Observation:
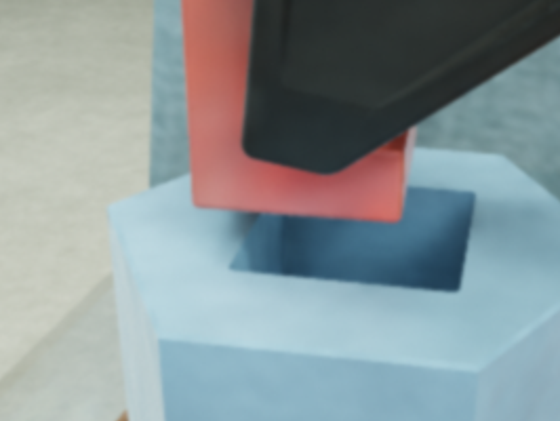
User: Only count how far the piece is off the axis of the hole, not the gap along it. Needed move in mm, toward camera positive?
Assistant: 5.3 mm
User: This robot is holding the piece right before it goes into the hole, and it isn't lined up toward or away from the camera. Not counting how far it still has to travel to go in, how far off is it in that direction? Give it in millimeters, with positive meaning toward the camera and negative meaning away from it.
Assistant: -5.3 mm
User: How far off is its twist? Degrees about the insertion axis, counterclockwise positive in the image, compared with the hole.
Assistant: +3
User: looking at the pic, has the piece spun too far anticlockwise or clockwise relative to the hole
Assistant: anticlockwise
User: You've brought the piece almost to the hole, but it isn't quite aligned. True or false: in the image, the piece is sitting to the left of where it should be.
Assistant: True
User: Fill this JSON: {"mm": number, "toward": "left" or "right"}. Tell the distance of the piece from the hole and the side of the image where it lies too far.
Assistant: {"mm": 7.1, "toward": "left"}
